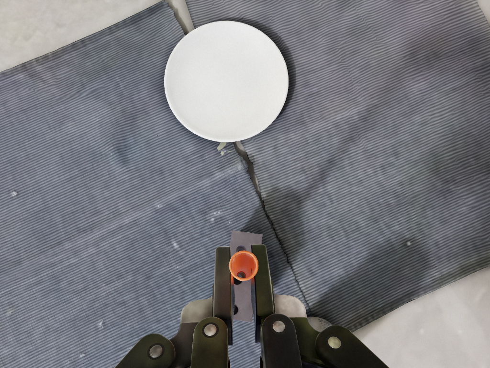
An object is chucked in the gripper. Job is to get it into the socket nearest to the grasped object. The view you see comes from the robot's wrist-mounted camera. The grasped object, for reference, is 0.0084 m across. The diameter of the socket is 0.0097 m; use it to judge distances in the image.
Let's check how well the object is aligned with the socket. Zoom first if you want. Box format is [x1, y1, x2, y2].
[200, 230, 300, 330]
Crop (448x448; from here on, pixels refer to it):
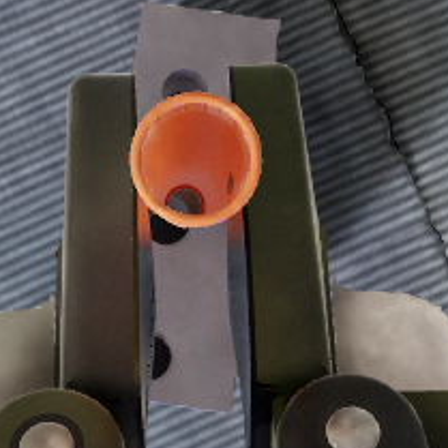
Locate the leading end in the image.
(184, 206)
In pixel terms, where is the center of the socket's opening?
(166, 219)
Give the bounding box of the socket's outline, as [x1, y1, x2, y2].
[142, 195, 190, 244]
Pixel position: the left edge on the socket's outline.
(142, 219)
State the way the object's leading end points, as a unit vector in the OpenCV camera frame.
[-0.01, 0.26, 0.96]
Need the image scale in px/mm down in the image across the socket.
5.1
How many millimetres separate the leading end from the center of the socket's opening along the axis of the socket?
Unclear when looking along the axis: about 0 to 27 mm. A look from the side would settle it.
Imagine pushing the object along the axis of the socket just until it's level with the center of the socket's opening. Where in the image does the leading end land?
(184, 206)
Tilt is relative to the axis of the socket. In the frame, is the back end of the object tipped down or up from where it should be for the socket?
down
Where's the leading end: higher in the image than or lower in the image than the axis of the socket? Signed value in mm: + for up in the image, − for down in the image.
2.7
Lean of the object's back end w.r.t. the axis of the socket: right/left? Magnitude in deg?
0°
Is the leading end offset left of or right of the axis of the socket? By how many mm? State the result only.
Right, 3.7 mm
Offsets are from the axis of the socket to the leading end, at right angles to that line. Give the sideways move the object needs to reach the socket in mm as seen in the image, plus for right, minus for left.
-3.7 mm
